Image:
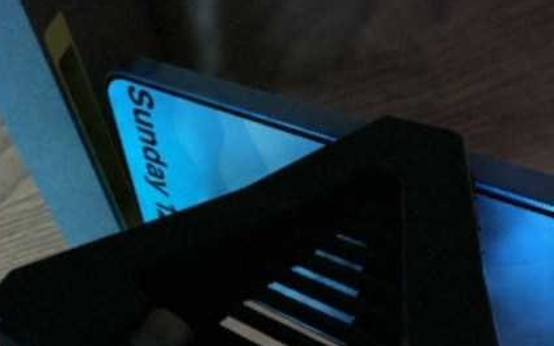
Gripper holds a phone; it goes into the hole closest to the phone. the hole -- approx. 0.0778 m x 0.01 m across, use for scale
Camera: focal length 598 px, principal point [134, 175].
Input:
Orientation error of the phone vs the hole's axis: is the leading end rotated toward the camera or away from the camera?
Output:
Away
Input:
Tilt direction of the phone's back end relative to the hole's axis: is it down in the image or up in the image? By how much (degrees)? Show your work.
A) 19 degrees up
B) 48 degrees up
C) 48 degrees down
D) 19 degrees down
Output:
Leading end at [133, 162]
50 mm back along its center line: [286, 225]
If it were straight, that would be at [307, 161]
The difference has a component of 62.7 px down in the image
At about 3.89 px/mm, that's 62.7 / 3.89 = 16.1 mm
Its back end leans asin(16.1 / 50) = 19° that way, so its leading end points up in the image
Final answer: D
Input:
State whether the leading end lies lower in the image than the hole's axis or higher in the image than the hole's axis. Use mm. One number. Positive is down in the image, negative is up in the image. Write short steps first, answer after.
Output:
Leading end at [133, 162], hole at [109, 162]
Gap along the axis ≈ 7.8 mm
Pushed straight in, it lands at [109, 162]
Its miss has a component of 0.2 px up in the image
Scale that way ≈ 3.32 px/mm
Offset = 0.2 / 3.32 = 0.1 mm
Final answer: -0.1
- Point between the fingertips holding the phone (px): [395, 263]
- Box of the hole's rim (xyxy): [57, 41, 147, 257]
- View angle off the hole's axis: 64 degrees
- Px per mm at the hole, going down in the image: 3.3
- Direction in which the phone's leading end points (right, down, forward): [-0.77, -0.33, 0.54]
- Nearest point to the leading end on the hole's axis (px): [133, 162]
